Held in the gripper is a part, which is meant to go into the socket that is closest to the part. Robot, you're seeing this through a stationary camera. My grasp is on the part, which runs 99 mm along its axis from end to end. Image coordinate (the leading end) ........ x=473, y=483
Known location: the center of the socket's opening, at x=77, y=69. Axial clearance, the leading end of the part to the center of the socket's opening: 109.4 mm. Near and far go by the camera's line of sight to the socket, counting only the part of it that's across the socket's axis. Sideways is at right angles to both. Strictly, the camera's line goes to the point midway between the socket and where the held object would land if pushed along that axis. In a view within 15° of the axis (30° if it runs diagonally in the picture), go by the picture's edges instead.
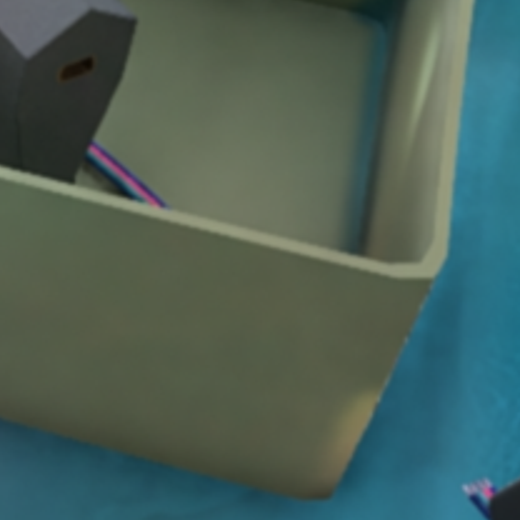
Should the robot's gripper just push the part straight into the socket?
No. Swing the part's rear end 2° right and 16° to the far side, pivoting on its leading end. Move the part 1.7 mm left and 2.2 mm to the far side. Then guide it straight in.

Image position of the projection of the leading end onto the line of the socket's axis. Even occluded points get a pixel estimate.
x=467, y=492

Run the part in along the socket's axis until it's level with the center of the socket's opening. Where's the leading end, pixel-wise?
x=79, y=58
